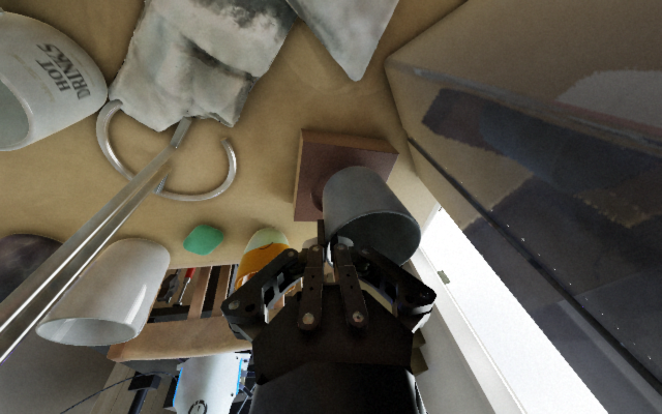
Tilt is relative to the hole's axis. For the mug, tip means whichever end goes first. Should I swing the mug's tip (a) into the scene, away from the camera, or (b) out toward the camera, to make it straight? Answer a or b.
b
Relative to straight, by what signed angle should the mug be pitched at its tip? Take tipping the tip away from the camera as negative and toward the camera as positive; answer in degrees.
+5°
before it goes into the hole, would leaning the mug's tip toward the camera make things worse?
no
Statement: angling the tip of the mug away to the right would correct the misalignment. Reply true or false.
false
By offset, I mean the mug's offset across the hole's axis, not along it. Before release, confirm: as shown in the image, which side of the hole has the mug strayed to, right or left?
Right
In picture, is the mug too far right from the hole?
Yes
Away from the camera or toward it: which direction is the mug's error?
Toward the camera.
